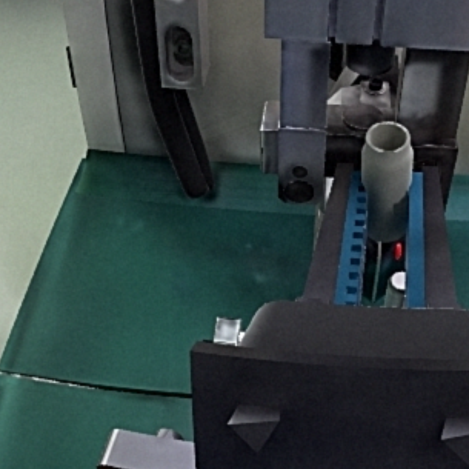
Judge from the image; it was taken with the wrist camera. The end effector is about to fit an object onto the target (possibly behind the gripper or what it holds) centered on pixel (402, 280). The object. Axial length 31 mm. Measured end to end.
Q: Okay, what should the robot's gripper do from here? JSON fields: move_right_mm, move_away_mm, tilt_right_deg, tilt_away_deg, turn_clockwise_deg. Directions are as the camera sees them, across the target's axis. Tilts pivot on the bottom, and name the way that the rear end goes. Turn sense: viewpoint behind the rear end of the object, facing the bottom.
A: {"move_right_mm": 6.6, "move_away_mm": 0.4, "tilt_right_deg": 4, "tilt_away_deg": 6, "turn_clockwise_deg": 0}
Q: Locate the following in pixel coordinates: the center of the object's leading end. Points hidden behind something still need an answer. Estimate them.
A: (385, 225)
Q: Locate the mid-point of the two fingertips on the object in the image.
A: (386, 197)
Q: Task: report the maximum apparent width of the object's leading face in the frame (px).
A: 46 px
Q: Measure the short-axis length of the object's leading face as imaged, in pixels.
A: 36 px
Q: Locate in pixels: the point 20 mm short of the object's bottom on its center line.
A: (386, 170)
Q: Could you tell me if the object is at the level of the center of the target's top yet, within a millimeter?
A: No
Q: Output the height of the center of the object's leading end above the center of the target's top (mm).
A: 20.5 mm
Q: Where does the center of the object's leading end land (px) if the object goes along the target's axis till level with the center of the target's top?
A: (377, 277)
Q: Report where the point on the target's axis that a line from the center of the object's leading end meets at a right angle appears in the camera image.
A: (412, 228)
